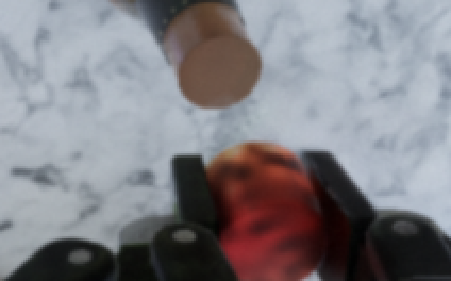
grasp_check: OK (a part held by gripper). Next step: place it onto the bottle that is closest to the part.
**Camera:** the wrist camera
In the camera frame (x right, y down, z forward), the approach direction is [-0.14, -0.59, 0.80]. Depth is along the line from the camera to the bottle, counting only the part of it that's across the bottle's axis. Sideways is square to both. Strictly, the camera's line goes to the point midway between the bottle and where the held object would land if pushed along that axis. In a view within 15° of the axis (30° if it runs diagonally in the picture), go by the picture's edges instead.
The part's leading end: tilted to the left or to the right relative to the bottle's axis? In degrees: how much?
4° right
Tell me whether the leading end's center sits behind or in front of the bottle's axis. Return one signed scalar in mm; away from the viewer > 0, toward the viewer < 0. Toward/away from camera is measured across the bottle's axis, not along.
14
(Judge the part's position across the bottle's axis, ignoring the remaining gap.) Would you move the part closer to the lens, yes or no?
Yes
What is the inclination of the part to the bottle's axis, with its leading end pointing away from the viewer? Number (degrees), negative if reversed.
5
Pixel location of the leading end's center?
(251, 188)
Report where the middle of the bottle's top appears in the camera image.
(220, 74)
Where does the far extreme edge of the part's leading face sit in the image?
(268, 226)
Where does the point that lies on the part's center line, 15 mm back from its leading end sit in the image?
(264, 230)
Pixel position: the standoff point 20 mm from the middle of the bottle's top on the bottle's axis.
(242, 120)
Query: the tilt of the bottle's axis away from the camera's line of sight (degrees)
35
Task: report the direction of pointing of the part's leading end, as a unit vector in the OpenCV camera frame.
[-0.04, -0.55, 0.84]
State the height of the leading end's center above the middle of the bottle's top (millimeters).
26
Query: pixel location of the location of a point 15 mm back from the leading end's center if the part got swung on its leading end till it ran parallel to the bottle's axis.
(270, 233)
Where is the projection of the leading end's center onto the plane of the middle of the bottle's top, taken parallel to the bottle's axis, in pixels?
(223, 123)
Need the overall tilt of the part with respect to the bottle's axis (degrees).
6
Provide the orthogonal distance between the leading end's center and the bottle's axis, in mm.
15
